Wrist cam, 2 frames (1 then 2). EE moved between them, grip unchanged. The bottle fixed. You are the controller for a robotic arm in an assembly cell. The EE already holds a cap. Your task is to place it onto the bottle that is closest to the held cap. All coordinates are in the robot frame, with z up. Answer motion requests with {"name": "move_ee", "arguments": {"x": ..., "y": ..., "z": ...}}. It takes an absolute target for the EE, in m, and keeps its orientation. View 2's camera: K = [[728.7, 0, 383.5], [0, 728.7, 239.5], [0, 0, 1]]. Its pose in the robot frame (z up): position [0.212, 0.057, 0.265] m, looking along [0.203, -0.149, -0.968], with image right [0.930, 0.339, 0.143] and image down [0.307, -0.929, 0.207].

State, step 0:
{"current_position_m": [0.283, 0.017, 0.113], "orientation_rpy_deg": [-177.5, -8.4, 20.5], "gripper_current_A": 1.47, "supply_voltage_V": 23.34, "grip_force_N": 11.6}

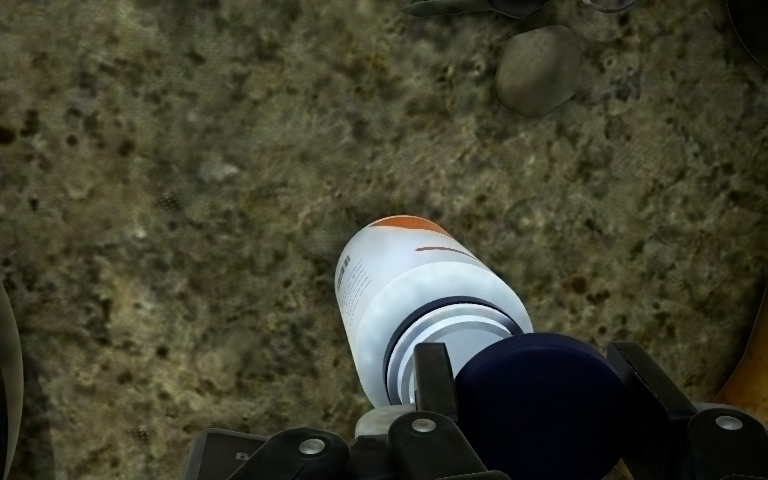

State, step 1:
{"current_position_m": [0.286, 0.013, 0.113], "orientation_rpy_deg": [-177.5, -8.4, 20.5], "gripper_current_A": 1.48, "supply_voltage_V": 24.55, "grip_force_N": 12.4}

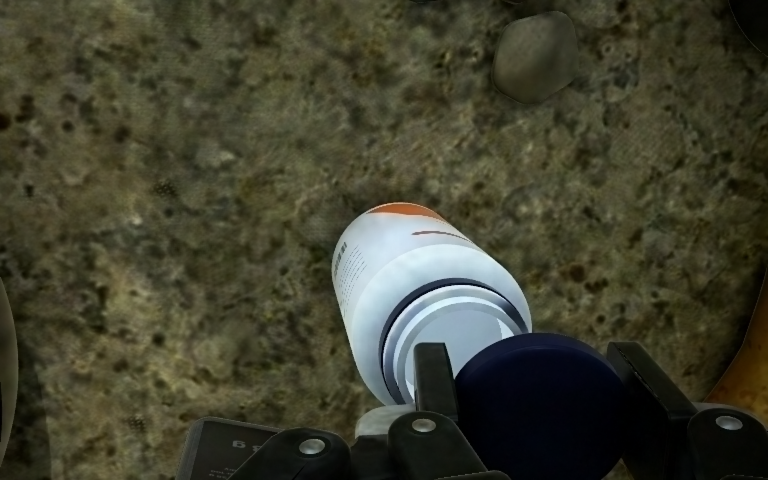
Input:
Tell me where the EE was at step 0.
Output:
[0.283, 0.017, 0.113]
